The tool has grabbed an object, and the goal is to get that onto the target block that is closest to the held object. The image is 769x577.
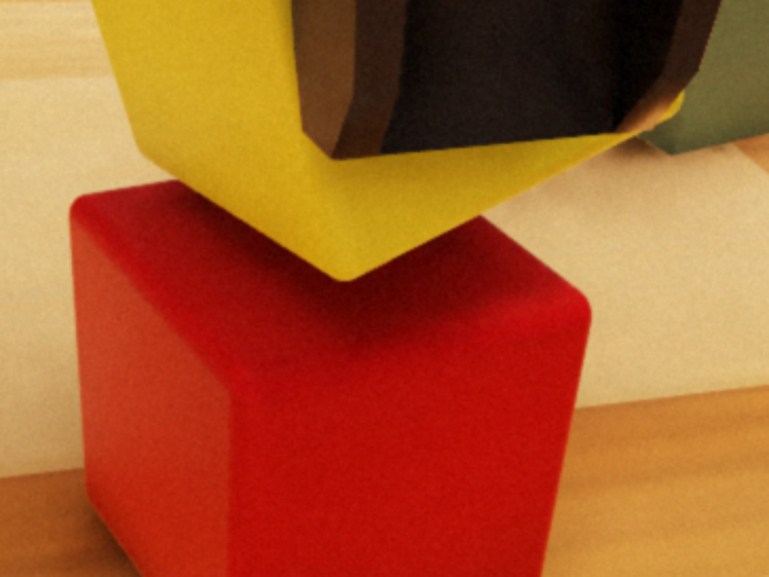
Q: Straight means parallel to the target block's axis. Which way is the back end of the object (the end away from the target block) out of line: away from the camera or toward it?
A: Toward it
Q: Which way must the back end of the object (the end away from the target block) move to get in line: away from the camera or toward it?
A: Away from the camera
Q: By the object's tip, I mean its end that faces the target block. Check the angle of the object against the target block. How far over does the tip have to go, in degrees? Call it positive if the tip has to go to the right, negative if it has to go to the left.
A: -15°
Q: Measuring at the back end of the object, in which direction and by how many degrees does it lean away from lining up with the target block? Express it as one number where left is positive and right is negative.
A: +15°
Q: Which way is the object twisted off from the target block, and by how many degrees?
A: Counterclockwise, 3°
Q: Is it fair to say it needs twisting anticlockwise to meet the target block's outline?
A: No
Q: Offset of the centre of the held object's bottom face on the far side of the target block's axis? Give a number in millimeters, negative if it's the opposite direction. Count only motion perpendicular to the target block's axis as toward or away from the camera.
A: 4
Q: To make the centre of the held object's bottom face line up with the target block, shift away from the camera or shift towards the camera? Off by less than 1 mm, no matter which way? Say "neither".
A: Towards
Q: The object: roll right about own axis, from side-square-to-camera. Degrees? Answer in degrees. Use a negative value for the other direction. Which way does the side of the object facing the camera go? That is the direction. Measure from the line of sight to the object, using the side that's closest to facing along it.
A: 30
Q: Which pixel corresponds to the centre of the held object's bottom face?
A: (400, 140)
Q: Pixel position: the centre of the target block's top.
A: (326, 241)
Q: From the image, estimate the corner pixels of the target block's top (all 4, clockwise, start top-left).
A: (61, 188), (391, 135), (604, 297), (239, 383)
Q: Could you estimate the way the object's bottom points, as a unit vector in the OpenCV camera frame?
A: [0.17, 0.73, 0.67]
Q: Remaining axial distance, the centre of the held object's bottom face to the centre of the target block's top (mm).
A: 7 mm
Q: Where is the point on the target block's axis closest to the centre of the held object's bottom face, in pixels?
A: (331, 155)
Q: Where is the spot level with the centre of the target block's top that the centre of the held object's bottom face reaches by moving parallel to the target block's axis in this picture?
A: (392, 224)
